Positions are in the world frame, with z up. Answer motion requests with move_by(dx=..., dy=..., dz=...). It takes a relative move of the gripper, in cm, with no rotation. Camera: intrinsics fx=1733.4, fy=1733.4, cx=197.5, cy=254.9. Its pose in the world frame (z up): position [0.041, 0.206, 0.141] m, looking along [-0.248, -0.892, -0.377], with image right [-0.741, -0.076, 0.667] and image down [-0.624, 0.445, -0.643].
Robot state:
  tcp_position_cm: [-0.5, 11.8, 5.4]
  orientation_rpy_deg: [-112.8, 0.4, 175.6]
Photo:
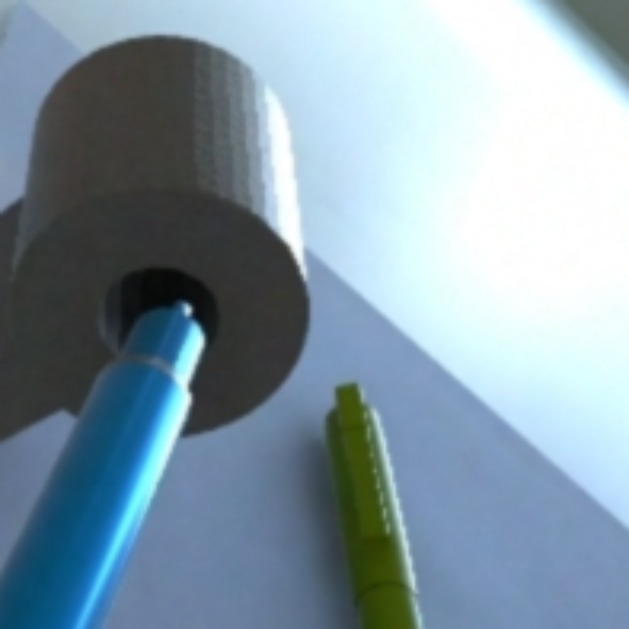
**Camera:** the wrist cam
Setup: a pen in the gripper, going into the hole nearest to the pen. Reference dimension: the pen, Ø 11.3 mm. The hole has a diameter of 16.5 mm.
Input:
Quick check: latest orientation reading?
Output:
[-112.8, 0.4, 175.6]
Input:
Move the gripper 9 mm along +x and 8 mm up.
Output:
move_by(dx=0.9, dy=0.0, dz=0.8)
